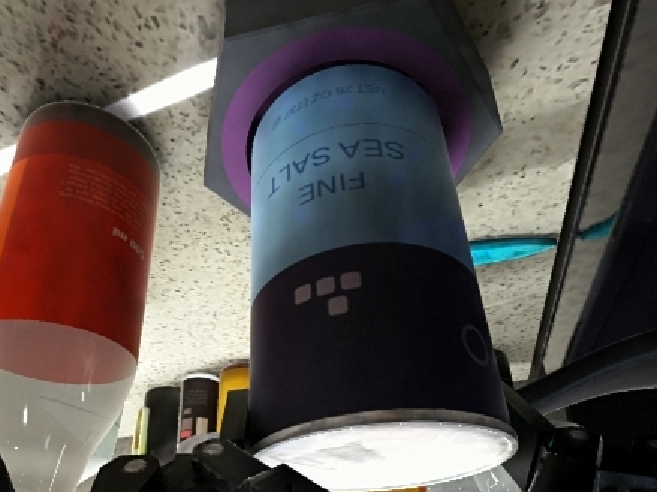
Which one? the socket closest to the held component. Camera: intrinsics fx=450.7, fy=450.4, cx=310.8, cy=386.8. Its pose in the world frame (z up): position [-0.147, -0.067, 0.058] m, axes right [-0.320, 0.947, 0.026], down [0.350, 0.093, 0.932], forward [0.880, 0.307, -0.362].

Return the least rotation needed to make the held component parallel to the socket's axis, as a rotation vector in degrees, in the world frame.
[1, 3, 0]

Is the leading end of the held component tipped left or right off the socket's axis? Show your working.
Leading end at (346, 163)
50 mm back along its center line: (356, 252)
If it were straight, that would be at (353, 255)
The difference has a component of 3.8 px right
At about 2.49 px/mm, that's 3.8 / 2.49 = 1.5 mm
Its back end leans asin(1.5 / 50) = 2° that way, so its leading end points left
So: left

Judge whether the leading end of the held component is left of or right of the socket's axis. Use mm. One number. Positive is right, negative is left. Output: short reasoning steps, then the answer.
Leading end at (346, 163), socket at (344, 160)
Gap along the axis ≈ 4.1 mm
Pushed straight in, it lands at (346, 156)
Its miss has a component of 2.0 px right
Scale that way ≈ 2.23 px/mm
Offset = 2.0 / 2.23 = 0.9 mm
So: 0.9

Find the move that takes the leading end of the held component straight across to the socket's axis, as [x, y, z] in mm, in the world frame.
[2.2, 0.1, 0.0]

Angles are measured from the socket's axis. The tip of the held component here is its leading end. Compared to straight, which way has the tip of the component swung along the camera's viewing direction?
Away from the camera

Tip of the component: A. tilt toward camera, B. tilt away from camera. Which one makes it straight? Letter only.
A

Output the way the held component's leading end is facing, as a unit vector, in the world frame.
[0.04, -0.01, -1.00]

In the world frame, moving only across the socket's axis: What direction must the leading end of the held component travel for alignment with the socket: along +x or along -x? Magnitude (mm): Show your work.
Move right ≈ -0.9 mm, along [-0.44, 0.90, 0.00]
Move farther from the camera ≈ 2.0 mm, along [0.90, 0.44, 0.00]
x: -0.9 × -0.44 + 2.0 × 0.9 = 2.2 mm
So: 2.2 mm +x

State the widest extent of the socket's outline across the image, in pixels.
201

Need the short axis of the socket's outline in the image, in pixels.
166

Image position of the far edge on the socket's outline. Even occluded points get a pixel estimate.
(349, 227)

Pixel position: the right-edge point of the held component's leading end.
(442, 149)

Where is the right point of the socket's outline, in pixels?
(444, 147)

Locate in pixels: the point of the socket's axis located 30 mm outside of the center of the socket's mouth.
(348, 212)

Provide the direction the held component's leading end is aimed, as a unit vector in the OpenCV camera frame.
[-0.05, -0.92, 0.40]

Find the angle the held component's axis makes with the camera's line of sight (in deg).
41

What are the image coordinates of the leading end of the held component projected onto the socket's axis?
(344, 167)
